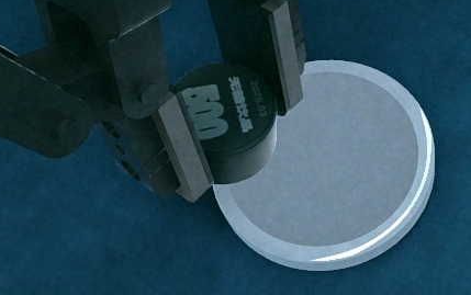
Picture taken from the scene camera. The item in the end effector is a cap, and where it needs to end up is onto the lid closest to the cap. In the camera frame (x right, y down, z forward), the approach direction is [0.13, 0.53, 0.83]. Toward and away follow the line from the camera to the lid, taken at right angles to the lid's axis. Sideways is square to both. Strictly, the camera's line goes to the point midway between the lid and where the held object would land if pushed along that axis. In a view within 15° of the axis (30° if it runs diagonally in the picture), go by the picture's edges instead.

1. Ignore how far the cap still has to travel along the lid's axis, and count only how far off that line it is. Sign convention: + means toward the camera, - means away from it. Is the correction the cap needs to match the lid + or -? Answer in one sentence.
The correction is +.

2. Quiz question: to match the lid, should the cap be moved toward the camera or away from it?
Toward it
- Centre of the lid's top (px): [320, 152]
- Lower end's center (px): [223, 138]
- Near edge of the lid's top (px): [364, 253]
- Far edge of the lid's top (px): [283, 67]
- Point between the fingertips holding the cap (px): [218, 118]
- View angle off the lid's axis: 28°
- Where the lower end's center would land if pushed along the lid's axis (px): [228, 148]
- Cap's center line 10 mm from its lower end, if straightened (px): [214, 119]
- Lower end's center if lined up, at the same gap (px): [317, 142]
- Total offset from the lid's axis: 25.5 mm
